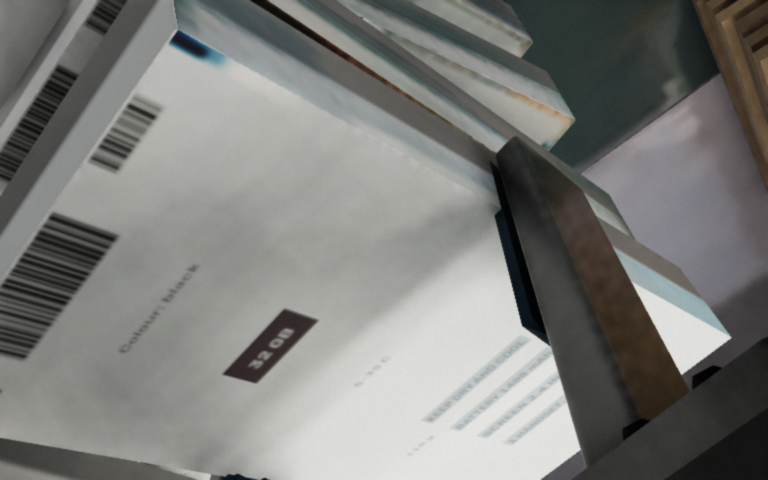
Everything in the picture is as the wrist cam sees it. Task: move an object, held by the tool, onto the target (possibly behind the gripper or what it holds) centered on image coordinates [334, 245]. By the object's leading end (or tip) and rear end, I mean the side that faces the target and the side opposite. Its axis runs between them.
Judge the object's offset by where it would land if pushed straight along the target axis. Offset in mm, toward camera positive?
5.0 mm
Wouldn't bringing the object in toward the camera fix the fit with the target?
No
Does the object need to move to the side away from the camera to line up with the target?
Yes
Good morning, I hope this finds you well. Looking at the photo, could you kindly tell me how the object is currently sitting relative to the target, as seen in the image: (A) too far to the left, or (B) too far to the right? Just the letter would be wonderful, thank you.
B
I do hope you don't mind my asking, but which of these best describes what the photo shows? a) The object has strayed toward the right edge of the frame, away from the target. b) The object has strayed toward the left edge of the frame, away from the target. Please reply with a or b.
a
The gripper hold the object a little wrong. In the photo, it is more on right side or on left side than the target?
Right side
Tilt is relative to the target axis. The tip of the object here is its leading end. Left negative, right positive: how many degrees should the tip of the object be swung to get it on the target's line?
5°
